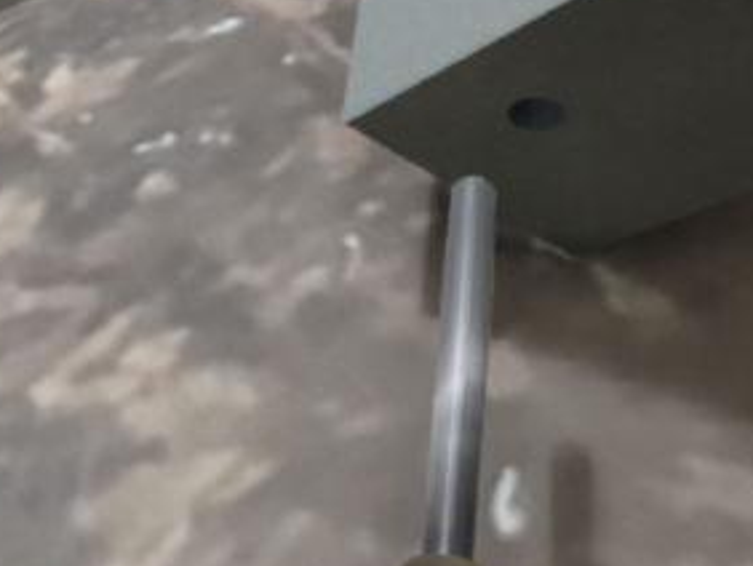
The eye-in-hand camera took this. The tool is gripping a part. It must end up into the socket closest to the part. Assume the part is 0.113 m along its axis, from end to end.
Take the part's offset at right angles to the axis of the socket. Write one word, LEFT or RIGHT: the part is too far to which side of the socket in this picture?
LEFT
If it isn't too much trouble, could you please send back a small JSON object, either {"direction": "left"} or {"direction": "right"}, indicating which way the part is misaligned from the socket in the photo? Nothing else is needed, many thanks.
{"direction": "left"}
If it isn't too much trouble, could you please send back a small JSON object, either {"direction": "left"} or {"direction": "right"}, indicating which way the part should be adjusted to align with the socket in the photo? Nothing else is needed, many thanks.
{"direction": "right"}
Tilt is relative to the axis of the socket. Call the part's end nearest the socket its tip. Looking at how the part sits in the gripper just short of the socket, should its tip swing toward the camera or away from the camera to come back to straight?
Its tip should swing 4.2° toward the camera.
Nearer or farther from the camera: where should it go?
farther
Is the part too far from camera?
No
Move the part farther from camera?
Yes
